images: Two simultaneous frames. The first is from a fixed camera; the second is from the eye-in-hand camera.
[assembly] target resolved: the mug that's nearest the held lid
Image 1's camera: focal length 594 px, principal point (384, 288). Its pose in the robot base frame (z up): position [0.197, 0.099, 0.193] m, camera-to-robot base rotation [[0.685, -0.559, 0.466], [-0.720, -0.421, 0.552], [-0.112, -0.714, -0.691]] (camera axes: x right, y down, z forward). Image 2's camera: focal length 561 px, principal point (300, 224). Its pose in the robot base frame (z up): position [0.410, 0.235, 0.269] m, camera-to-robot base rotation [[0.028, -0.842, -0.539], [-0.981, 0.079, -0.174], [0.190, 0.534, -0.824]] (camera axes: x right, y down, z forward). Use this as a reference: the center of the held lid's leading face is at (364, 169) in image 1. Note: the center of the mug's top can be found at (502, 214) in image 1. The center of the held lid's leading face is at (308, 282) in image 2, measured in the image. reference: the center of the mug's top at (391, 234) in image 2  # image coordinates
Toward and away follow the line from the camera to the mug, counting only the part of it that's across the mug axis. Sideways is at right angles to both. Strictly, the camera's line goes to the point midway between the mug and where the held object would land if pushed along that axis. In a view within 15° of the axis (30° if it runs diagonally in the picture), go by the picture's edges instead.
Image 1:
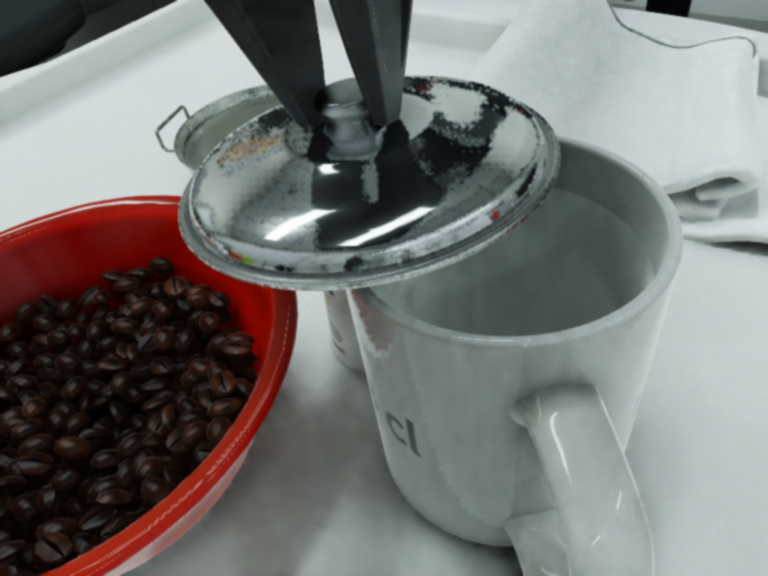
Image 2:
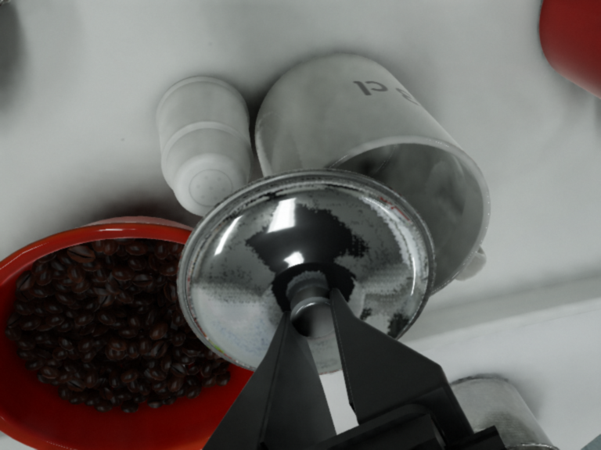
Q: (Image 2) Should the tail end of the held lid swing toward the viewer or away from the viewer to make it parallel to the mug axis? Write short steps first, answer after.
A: Leading end at (308, 282)
20 mm back along its center line: (315, 319)
If it were straight, that would be at (320, 319)
The difference has a component of 1.7 px toward the viewer
At about 2.17 px/mm, that's 1.7 / 2.17 = 0.8 mm
Its tail end leans asin(0.8 / 20) = 2° that way, so its leading end points away from the viewer
Final answer: away
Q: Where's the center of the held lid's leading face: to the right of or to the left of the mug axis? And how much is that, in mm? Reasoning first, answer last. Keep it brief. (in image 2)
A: Leading end at (308, 282), mug at (391, 234)
Gap along the axis ≈ 7.9 mm
Pushed straight on, it lands at (304, 269)
Its miss has a component of 93.8 px to the left
Scale that way ≈ 2.65 px/mm
Offset = 93.8 / 2.65 = 35.4 mm
Final answer: 35.4 mm left
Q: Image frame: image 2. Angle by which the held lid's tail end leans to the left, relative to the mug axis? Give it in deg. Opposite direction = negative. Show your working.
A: Leading end at (308, 282)
20 mm back along its center line: (315, 319)
If it were straight, that would be at (320, 319)
The difference has a component of 4.3 px to the left
At about 2.95 px/mm, that's 4.3 / 2.95 = 1.5 mm
Its tail end leans asin(1.5 / 20) = 4° that way, so its leading end points to the right
Final answer: 4
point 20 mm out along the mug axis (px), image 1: (505, 141)
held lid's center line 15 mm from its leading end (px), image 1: (353, 113)
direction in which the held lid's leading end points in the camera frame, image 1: [0.17, 0.75, 0.64]
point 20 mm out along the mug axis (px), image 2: (409, 265)
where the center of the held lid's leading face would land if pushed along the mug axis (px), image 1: (369, 194)
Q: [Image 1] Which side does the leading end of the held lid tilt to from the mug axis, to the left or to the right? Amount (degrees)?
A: 3° right
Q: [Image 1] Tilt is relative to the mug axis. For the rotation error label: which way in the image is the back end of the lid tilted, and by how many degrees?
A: Left, 3°
